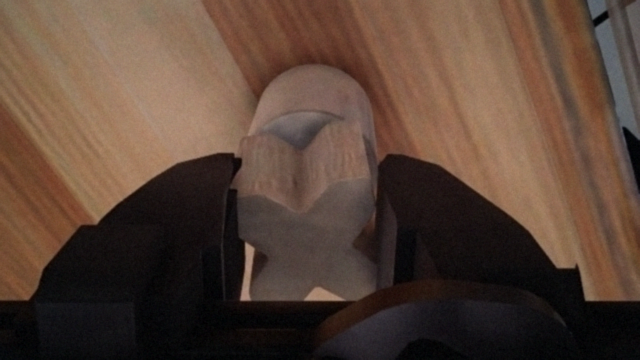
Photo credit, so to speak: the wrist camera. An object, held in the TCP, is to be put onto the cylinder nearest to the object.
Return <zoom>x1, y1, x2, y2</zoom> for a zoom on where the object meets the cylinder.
<zoom>110, 60, 400, 350</zoom>
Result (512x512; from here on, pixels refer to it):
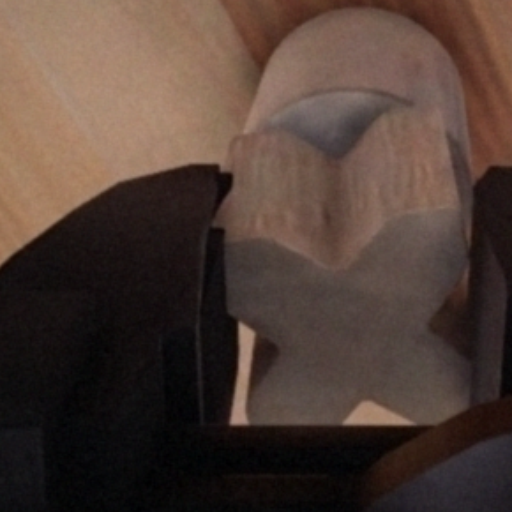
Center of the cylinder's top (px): [351, 202]
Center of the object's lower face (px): [351, 217]
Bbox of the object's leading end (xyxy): [224, 100, 468, 323]
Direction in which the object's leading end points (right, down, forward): [-0.02, -0.47, 0.88]
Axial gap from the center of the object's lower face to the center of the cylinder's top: 3 mm
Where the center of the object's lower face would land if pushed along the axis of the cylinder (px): [352, 203]

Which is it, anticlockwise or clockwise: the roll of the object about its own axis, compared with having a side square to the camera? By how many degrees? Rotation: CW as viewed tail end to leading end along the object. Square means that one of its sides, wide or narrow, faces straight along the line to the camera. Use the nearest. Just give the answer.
9° anticlockwise

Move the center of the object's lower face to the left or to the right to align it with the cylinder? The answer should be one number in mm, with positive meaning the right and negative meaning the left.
0

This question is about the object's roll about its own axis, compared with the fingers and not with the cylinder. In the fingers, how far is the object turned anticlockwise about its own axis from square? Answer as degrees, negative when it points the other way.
+11

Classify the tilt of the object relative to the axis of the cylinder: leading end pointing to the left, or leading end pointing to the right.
Left

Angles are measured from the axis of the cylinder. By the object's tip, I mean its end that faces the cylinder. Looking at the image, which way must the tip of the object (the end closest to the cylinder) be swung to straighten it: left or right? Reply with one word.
right
